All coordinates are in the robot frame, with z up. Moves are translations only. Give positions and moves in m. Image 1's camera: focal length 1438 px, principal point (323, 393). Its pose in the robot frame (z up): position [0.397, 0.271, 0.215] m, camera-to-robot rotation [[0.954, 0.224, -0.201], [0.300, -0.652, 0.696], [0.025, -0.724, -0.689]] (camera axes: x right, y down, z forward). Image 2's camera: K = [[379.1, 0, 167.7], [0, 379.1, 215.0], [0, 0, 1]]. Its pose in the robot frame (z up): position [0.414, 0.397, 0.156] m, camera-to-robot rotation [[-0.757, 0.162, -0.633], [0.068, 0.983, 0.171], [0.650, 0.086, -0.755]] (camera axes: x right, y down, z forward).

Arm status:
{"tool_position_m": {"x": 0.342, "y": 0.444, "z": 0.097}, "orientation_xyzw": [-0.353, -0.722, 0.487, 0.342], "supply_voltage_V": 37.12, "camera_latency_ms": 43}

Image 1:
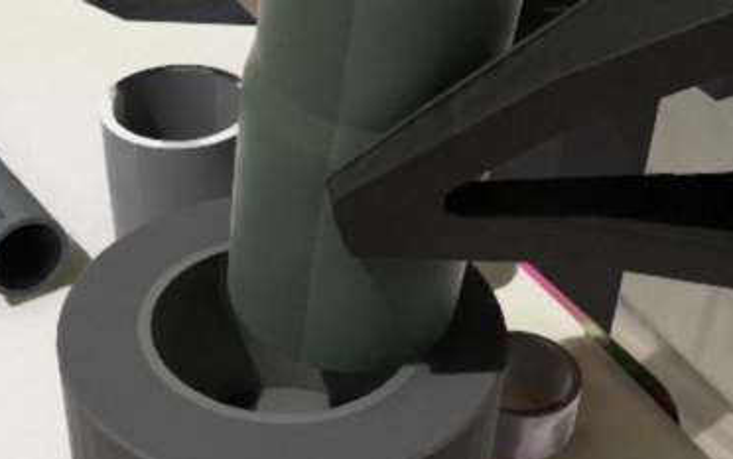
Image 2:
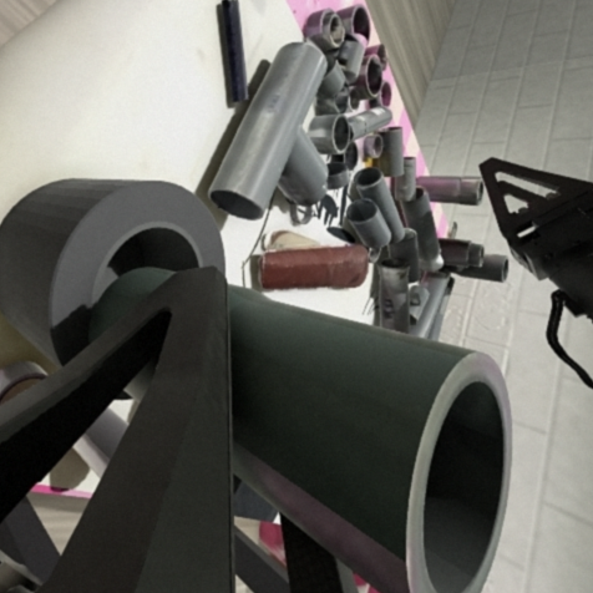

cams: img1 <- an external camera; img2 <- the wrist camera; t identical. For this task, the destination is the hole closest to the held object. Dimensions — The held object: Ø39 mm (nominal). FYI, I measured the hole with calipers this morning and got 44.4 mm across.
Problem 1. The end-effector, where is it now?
{"x": 0.342, "y": 0.444, "z": 0.097}
